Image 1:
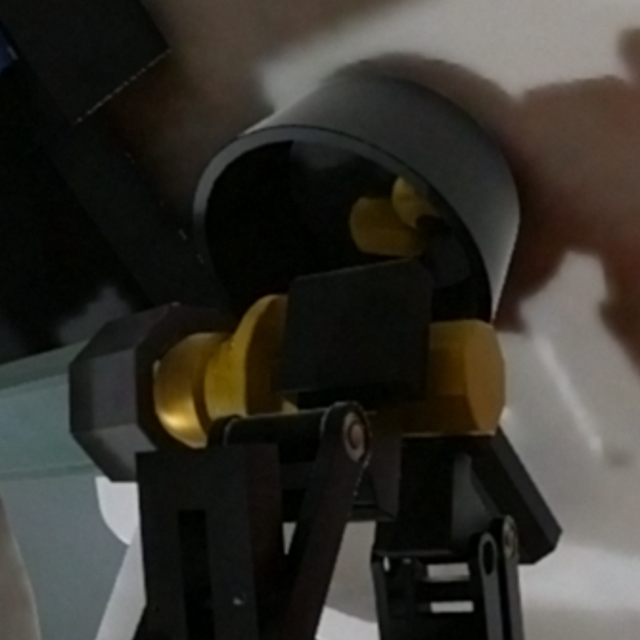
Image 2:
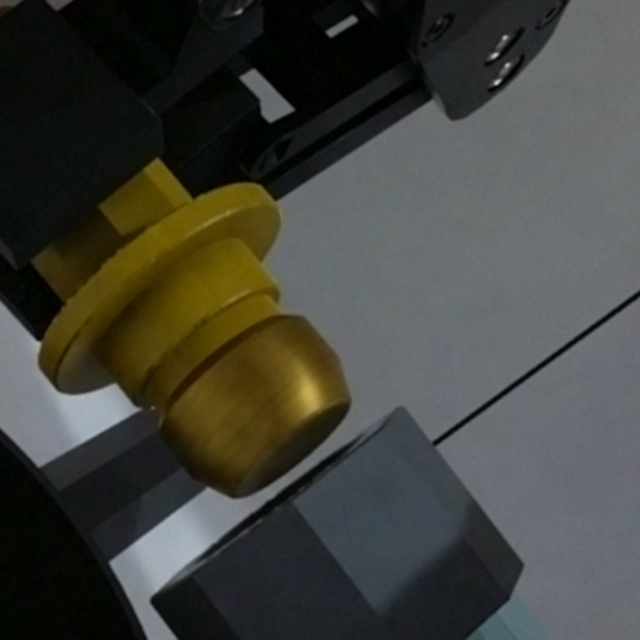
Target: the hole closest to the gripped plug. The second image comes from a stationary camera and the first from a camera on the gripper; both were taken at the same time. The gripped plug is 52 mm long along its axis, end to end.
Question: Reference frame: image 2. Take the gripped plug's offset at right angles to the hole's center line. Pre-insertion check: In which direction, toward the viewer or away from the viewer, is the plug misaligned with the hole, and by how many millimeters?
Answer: Toward the viewer, 6.0 mm
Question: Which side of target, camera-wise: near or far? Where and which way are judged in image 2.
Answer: Near.
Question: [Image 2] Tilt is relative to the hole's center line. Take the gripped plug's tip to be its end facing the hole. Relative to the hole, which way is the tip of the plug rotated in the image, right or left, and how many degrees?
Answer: Right, 2 degrees
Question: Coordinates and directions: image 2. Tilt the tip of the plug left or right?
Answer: Left
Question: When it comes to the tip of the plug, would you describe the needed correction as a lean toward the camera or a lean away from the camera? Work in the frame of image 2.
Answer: Away
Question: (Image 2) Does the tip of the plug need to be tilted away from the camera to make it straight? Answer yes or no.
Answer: yes
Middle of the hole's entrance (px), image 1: (203, 390)
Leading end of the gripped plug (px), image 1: (182, 392)
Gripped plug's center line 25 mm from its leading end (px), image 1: (315, 386)
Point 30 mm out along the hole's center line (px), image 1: (335, 366)
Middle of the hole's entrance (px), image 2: (275, 501)
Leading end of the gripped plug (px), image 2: (293, 450)
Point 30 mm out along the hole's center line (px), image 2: (90, 256)
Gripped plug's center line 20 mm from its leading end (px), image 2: (164, 294)
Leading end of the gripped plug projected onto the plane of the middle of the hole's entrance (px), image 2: (312, 476)
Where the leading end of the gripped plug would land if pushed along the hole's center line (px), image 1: (170, 394)
